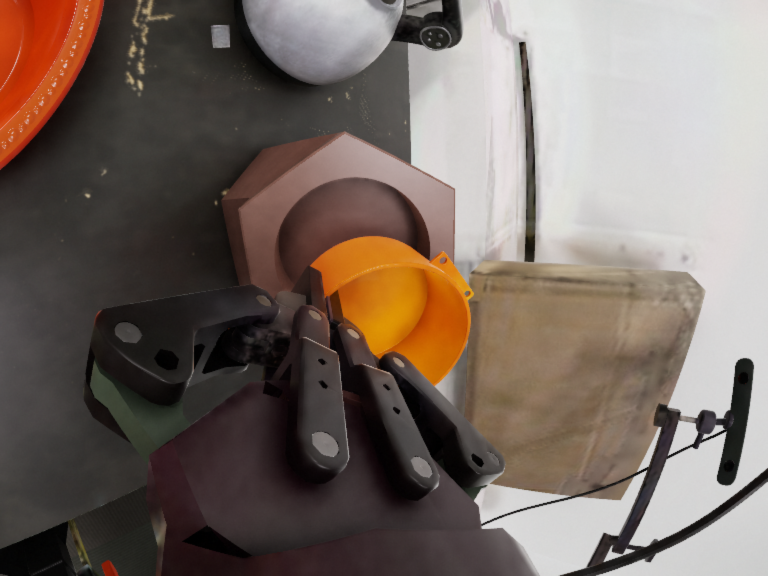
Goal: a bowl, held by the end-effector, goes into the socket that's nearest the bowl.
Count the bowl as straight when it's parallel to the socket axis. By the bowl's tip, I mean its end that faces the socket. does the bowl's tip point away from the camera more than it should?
no
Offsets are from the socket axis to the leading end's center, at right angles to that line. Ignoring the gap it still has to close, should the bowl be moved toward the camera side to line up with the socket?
Yes
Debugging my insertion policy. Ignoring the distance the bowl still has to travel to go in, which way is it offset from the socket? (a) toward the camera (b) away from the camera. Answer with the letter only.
b
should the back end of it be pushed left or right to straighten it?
left
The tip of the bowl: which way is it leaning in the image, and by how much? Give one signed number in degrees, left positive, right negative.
5.7°
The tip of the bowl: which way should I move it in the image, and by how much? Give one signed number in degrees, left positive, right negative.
-5.7°
